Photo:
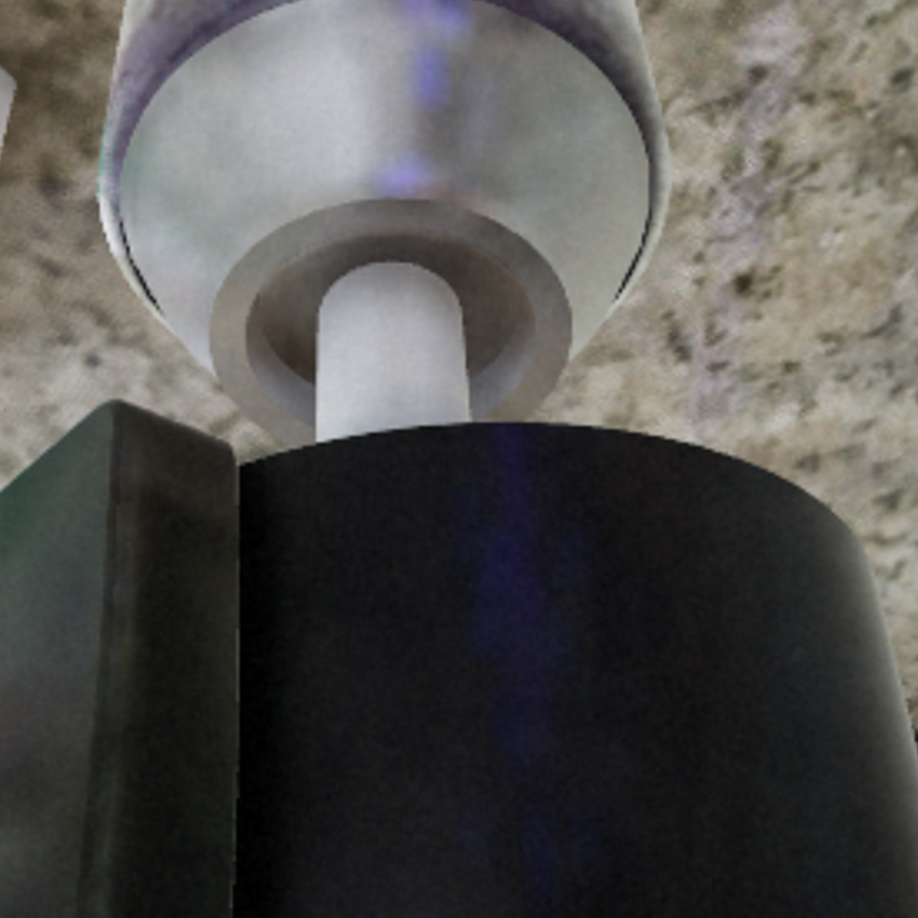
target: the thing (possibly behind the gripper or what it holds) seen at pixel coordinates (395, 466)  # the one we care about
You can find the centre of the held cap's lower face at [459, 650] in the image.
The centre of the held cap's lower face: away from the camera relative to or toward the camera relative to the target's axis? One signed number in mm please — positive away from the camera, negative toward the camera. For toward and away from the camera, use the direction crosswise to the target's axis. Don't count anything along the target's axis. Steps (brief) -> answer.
Leading end at [459, 650], target at [395, 466]
Gap along the axis ≈ 23.9 mm
Pushed straight on, it lands at [442, 383]
Its miss has a component of 80.9 px toward the camera
Scale that way ≈ 9.37 px/mm
Offset = 80.9 / 9.37 = 8.6 mm
=> -8.6
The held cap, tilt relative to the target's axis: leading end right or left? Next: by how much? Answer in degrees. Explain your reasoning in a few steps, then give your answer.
Leading end at [459, 650]
10 mm back along its center line: [471, 804]
If it were straight, that would be at [469, 790]
The difference has a component of 1.5 px right
At about 17.06 px/mm, that's 1.5 / 17.06 = 0.1 mm
Its tail end leans asin(0.1 / 10) = 1° that way, so its leading end points left
=> 1 deg left
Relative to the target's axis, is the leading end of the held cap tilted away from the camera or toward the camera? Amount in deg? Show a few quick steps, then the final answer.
Leading end at [459, 650]
10 mm back along its center line: [471, 804]
If it were straight, that would be at [469, 790]
The difference has a component of 16.8 px away from the camera
At about 9.42 px/mm, that's 16.8 / 9.42 = 1.8 mm
Its tail end leans asin(1.8 / 10) = 10° that way, so its leading end points toward the camera
=> 10 deg toward
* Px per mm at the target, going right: 13.1
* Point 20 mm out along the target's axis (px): [403, 683]
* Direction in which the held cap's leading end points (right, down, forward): [-0.05, -0.79, 0.61]
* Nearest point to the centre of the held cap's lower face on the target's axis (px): [405, 733]
